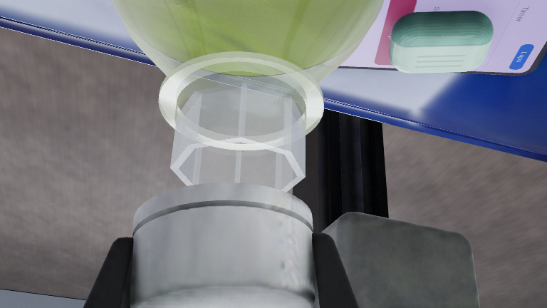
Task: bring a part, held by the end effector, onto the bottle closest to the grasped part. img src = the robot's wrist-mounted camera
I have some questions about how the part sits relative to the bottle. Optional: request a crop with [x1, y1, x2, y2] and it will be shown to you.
[90, 48, 350, 308]
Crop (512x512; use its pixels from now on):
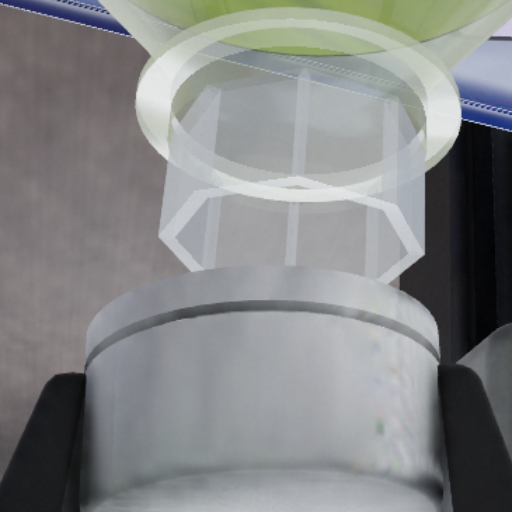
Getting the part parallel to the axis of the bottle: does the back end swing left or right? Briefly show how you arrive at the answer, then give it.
Leading end at (264, 344)
10 mm back along its center line: (265, 453)
If it were straight, that would be at (256, 452)
The difference has a component of 8.8 px right
At about 11.84 px/mm, that's 8.8 / 11.84 = 0.7 mm
Its back end leans asin(0.7 / 10) = 4° that way, so its leading end points left
Answer: left
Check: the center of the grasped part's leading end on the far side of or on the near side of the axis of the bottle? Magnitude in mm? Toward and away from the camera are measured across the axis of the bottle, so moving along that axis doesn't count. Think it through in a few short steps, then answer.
Leading end at (264, 344), bottle at (291, 245)
Gap along the axis ≈ 10.2 mm
Pushed straight on, it lands at (272, 243)
Its miss has a component of 0.1 px to the near side
Scale that way ≈ 5.09 px/mm
Offset = 0.1 / 5.09 = 0.0 mm
Answer: 0.0 mm
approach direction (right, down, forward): [0.03, -0.86, 0.50]
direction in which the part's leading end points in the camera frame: [-0.04, -0.87, 0.49]
